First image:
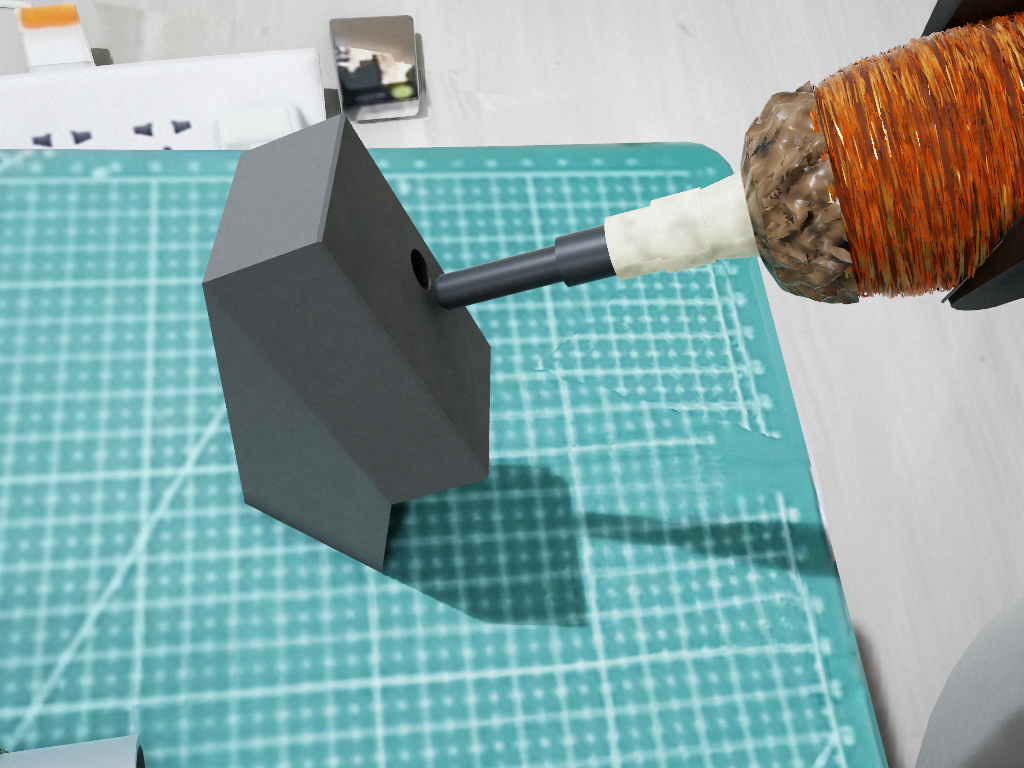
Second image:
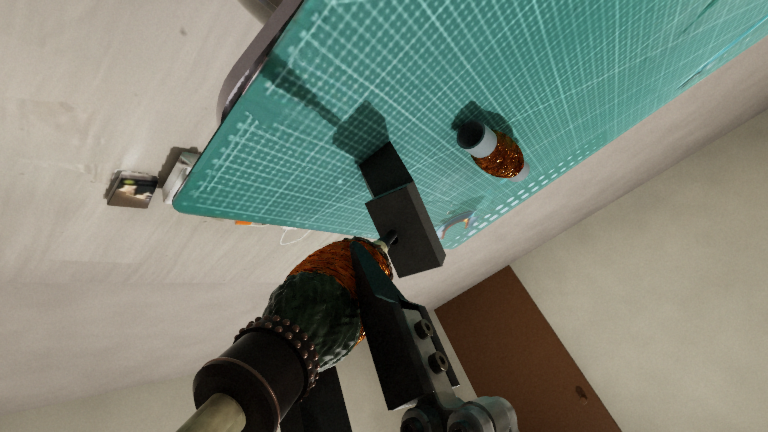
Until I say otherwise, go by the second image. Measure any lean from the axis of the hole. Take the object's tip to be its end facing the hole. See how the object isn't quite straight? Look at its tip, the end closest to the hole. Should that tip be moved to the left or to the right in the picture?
Right
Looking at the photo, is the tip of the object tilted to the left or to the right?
To the left.
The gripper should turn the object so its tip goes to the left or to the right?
So the tip goes to the right.
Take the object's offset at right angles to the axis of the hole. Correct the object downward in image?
Yes
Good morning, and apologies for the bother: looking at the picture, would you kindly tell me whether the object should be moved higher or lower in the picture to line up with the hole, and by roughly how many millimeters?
Lower, by 5.1 mm
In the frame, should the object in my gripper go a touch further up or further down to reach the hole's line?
down
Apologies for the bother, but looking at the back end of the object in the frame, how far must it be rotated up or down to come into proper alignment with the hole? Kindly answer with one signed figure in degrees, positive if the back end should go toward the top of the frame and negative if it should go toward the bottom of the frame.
-3°
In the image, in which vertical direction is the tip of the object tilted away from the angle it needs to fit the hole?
Down
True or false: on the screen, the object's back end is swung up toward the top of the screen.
True
